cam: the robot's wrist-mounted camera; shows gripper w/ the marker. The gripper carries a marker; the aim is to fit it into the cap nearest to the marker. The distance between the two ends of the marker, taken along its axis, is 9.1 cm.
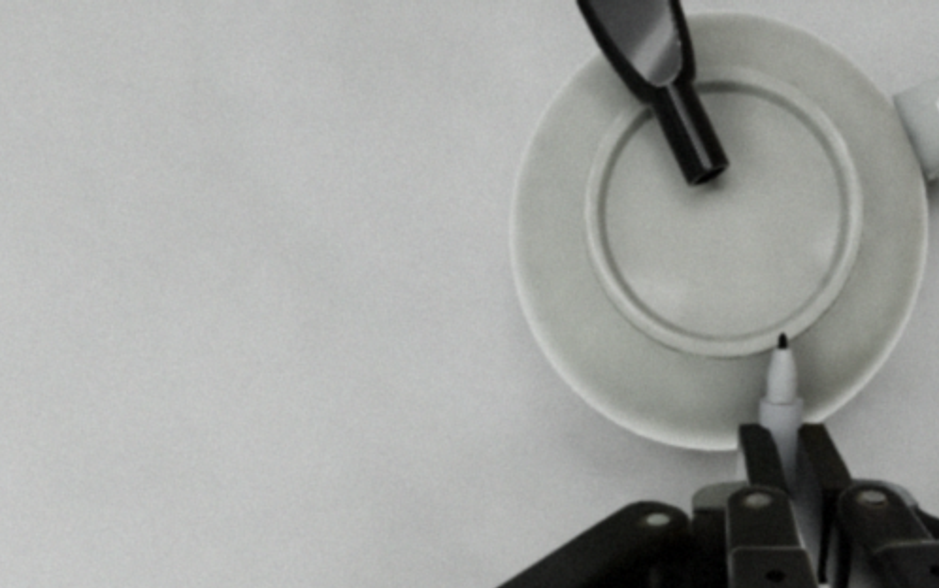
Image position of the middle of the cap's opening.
[709, 175]
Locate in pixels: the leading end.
[783, 331]
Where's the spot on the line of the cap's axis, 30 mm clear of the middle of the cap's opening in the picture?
[769, 304]
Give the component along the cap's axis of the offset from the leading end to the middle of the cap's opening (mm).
36.7
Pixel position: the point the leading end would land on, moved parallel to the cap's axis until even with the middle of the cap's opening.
[711, 179]
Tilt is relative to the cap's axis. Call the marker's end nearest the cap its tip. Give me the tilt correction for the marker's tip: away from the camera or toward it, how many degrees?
Away from the camera, 7°
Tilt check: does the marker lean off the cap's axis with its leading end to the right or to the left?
Right
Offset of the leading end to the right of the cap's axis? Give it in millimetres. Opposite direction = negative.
0.2
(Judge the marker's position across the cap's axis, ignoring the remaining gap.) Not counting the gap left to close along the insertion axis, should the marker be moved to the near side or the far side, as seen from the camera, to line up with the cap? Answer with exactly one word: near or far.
near
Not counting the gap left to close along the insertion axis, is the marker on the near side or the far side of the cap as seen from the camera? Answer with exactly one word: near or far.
far
